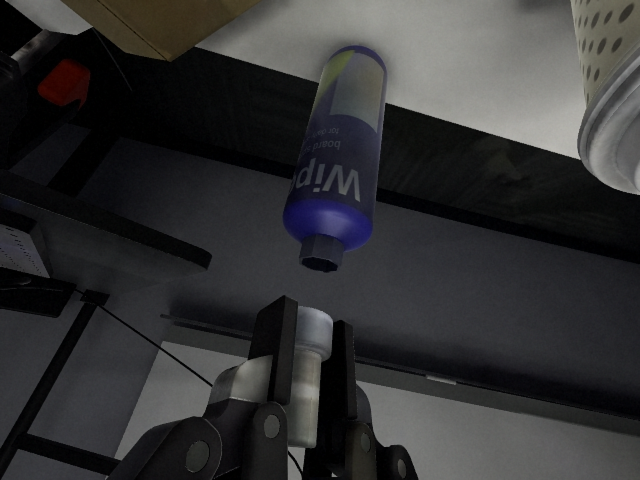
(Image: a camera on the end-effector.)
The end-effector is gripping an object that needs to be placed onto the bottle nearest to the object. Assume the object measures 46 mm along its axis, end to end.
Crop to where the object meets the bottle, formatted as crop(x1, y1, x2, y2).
crop(150, 140, 490, 480)
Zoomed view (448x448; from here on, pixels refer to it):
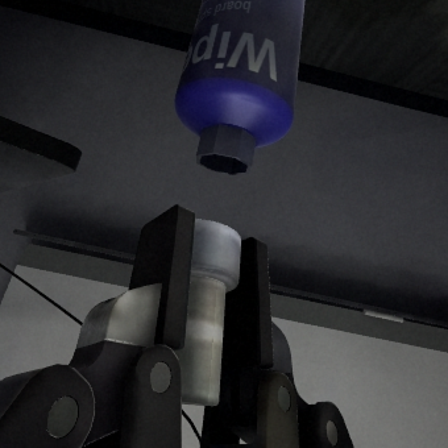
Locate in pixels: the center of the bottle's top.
[223, 164]
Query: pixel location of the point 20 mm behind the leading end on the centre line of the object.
[193, 298]
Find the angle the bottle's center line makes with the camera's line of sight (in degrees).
70
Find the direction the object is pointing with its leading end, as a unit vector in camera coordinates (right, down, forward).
[0.06, -0.75, 0.65]
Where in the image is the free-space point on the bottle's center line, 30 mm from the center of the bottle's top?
[207, 242]
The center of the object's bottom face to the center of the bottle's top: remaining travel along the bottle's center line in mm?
29.1 mm
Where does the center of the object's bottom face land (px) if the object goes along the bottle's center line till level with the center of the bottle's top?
[216, 161]
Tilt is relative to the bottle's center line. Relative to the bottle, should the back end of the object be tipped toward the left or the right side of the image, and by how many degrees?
Toward the left side, 5 degrees
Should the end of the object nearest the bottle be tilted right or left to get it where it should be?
right
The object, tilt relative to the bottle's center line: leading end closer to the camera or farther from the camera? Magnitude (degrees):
16° farther
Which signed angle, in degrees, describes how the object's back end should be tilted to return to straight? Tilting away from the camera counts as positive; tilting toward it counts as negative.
+16°
